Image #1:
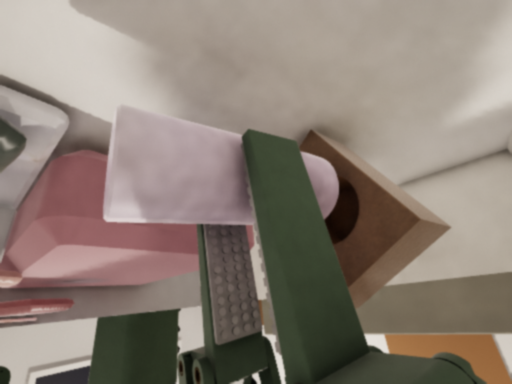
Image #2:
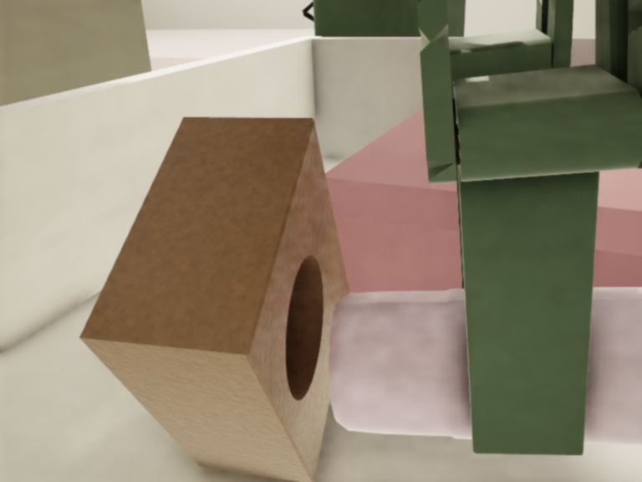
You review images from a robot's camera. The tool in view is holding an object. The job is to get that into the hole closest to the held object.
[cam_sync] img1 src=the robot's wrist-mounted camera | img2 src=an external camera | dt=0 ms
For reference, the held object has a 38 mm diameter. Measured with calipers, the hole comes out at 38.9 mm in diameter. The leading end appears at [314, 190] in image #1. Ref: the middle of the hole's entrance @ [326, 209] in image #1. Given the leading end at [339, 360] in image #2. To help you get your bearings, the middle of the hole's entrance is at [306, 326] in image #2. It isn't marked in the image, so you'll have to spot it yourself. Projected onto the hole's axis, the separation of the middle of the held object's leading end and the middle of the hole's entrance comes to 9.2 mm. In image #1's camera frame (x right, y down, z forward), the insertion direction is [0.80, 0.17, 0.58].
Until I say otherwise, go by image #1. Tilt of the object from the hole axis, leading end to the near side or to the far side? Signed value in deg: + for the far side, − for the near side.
-1
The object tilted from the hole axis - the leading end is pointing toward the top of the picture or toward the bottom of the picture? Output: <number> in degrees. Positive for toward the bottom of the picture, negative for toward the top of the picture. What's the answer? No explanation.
-5
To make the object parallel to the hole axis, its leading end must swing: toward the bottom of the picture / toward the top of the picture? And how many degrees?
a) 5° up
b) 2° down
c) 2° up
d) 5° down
d
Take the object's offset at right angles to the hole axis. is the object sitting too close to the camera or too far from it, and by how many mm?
too far from the camera, 3.4 mm
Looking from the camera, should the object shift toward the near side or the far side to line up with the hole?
Near side
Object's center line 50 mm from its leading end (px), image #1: [232, 179]
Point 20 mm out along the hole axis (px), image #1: [301, 204]
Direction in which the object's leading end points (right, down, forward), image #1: [0.83, 0.09, 0.55]
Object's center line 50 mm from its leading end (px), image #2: [533, 363]
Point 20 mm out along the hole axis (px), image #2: [379, 333]
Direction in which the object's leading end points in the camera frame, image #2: [-0.98, 0.03, 0.20]
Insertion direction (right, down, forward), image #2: [-0.97, -0.05, 0.23]
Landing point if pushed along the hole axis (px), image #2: [306, 357]
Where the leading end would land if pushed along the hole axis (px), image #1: [324, 193]
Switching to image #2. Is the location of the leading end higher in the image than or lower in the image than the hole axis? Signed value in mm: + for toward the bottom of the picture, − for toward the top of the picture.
8.2
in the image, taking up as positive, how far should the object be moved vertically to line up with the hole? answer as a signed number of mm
+8.2 mm
